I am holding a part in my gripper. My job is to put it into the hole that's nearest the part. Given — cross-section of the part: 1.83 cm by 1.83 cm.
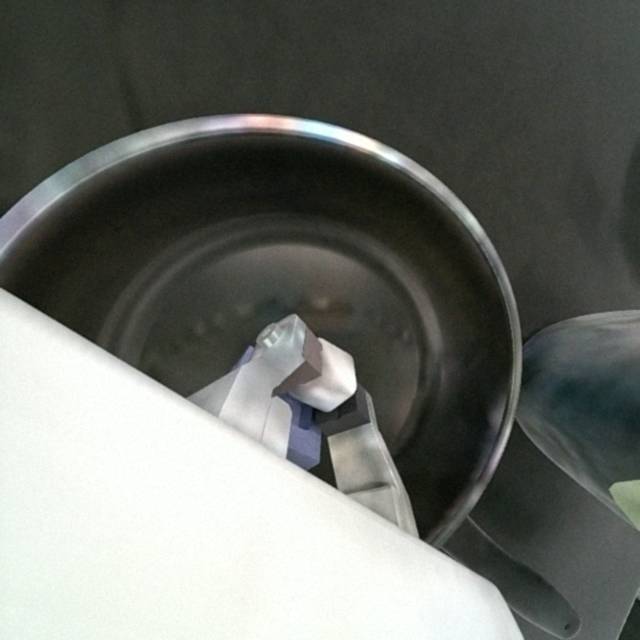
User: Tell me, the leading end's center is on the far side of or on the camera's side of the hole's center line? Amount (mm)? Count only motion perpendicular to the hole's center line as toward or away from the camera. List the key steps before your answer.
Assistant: Leading end at (308, 387), hole at (293, 402)
Gap along the axis ≈ 13.4 mm
Pushed straight in, it lands at (290, 404)
Its miss has a component of 4.0 px towards the camera
Scale that way ≈ 1.84 px/mm
Offset = 4.0 / 1.84 = 2.2 mm
Final answer: 2.2 mm to the camera's side
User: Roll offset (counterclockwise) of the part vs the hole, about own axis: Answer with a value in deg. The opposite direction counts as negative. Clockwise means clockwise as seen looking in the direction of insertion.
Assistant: 3
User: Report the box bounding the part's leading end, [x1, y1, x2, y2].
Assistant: [285, 361, 326, 415]
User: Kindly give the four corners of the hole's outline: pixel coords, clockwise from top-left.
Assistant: (279, 375), (314, 393), (310, 432), (268, 412)
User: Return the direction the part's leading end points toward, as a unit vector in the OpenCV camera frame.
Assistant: [-0.58, 0.66, 0.48]
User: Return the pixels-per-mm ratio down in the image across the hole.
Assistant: 2.4
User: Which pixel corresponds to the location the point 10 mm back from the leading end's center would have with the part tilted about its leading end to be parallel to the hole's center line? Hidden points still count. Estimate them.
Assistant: (323, 372)
